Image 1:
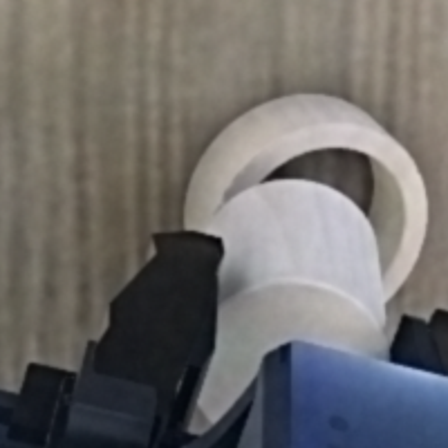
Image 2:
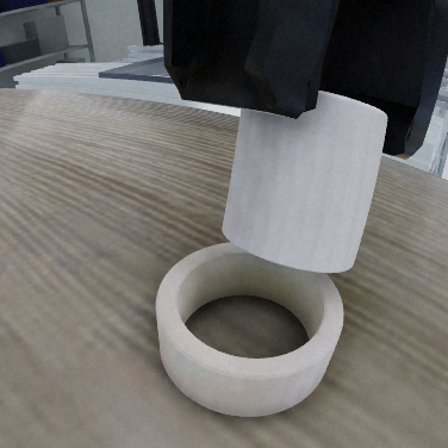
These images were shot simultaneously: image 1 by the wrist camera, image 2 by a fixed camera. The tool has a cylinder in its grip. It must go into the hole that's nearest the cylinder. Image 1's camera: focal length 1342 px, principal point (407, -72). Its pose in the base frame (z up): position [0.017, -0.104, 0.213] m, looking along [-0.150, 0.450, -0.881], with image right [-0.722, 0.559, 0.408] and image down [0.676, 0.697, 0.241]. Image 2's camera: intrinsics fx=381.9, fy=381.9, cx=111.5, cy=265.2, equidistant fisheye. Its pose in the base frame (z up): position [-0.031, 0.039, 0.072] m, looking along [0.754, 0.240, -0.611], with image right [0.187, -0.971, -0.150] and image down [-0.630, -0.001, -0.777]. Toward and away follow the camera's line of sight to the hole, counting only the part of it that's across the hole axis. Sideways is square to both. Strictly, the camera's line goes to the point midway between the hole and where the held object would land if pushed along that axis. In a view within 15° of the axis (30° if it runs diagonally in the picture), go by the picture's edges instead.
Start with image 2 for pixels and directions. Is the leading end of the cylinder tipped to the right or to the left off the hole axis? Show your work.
Leading end at (288, 243)
20 mm back along its center line: (308, 148)
If it were straight, that would be at (298, 153)
The difference has a component of 11.5 px to the right
At about 5.16 px/mm, that's 11.5 / 5.16 = 2.2 mm
Its rear end leans asin(2.2 / 20) = 6° that way, so its leading end points to the left
Answer: left
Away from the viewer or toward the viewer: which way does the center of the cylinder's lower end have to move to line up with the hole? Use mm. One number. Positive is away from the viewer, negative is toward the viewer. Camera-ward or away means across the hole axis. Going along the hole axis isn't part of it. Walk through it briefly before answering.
Image 2: leading end at (288, 243), hole at (251, 296)
Image 1: leading end at (289, 258), hole at (321, 235)
Let g be the gap along the axis, d the offset away from image 2's camera, and s the offset to the right in image 2
s ≈ 6.2 mm
In image 2 it looks 11.8 mm out along the axis: 0.73 g + 0.68 d - 0.04 s = 11.8
In image 1 it looks -6.4 mm across the axis (right is positive): -0.99 d + 0.13 s = -6.4
Solving: g = 9.7 mm, d = 7.3 mm
Answer: -7.3
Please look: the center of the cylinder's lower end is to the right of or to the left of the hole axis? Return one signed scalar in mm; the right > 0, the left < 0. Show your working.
Leading end at (288, 243), hole at (251, 296)
Gap along the axis ≈ 9.6 mm
Pushed straight in, it lands at (282, 278)
Its miss has a component of 28.1 px to the right
Scale that way ≈ 4.51 px/mm
Offset = 28.1 / 4.51 = 6.2 mm
Answer: 6.2
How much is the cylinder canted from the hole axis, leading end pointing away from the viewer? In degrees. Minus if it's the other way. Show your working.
If it were straight, the cylinder would be seen about 55° from end-on
It's seen about 74° from end-on
Its rear end leans 74 - 55 = 19° away from the viewer, so its leading end points toward the viewer
Answer: -19
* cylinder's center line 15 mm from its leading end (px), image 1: (289, 309)
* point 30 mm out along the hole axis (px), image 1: (390, 321)
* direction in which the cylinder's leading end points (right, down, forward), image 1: [-0.09, -0.29, 0.95]
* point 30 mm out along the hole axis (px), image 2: (262, 163)
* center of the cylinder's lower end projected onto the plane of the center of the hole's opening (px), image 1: (270, 232)
